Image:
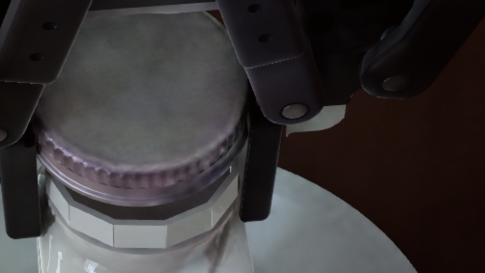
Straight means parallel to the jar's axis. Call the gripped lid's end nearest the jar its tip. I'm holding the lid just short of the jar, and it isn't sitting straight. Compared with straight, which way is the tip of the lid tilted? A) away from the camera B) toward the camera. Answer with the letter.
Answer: A

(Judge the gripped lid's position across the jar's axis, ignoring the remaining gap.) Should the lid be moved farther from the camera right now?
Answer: No

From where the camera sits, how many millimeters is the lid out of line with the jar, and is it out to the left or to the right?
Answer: 0.9 mm, to the left

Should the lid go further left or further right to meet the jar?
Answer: right
